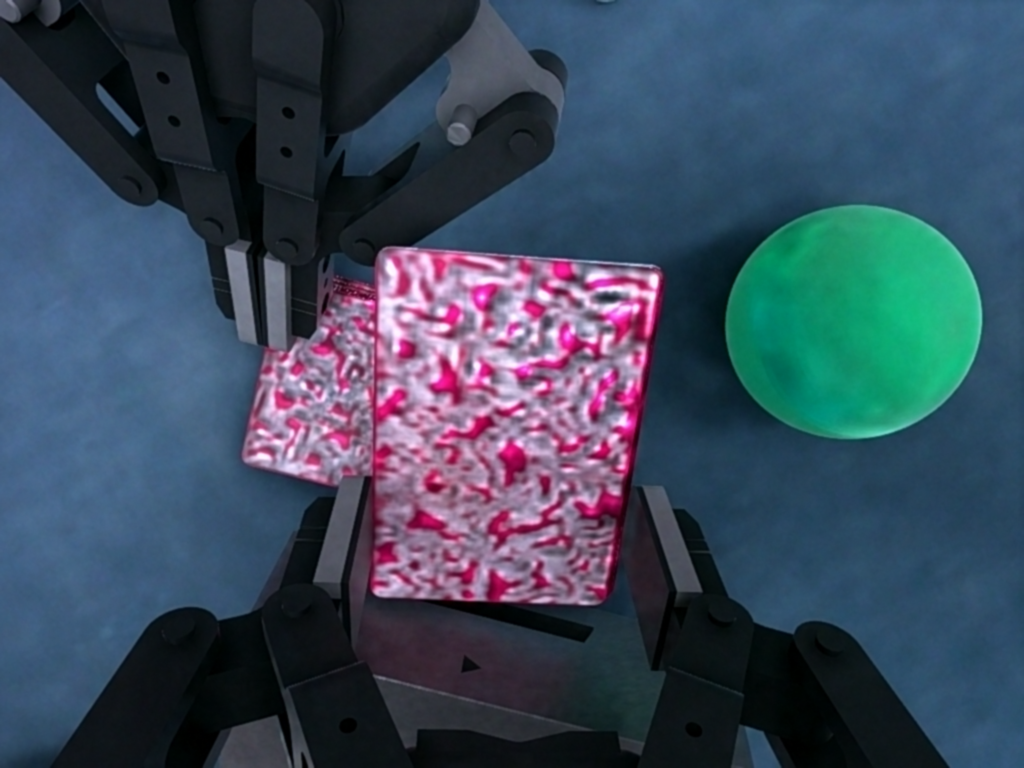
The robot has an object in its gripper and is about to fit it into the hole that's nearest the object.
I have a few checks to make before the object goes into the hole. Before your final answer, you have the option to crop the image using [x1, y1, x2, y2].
[150, 168, 750, 768]
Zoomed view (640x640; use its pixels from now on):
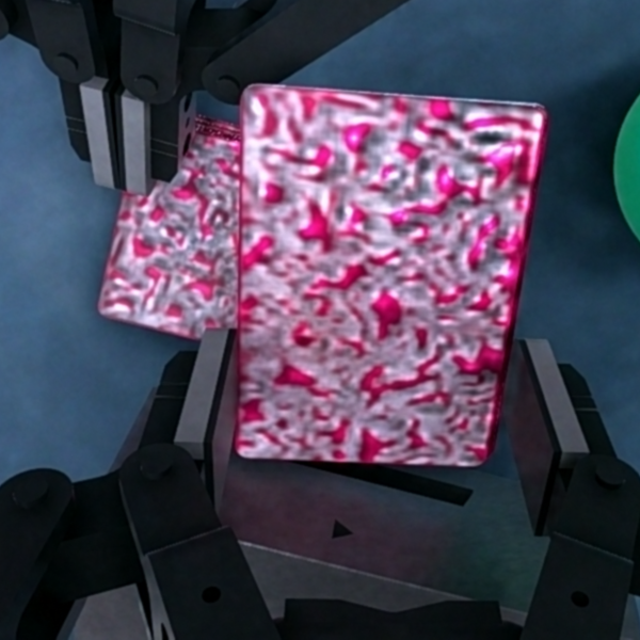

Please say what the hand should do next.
Swing the object's back end 11.4° right and 3.4° closer to the camera, pivoting on its leading end. Roll it 6.5° clockwise, as seen from its back end. Move the object 3.3 mm left and 1.7 mm farther from the camera. Then slide it straight in.

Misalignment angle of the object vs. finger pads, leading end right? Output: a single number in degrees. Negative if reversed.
-0.6

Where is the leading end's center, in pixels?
x=367, y=460

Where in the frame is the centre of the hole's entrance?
x=350, y=467

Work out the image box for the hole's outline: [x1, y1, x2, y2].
[221, 431, 473, 503]

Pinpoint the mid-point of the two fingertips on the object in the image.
x=375, y=370

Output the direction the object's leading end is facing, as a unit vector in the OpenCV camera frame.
[-0.08, 0.91, 0.40]

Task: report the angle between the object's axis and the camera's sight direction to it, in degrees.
50.2°

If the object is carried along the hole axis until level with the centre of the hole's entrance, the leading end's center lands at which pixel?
x=361, y=477

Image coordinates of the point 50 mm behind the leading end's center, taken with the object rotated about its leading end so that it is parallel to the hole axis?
x=427, y=291

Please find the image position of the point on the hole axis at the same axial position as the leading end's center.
x=356, y=451

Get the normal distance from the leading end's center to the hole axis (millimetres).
3.7 mm
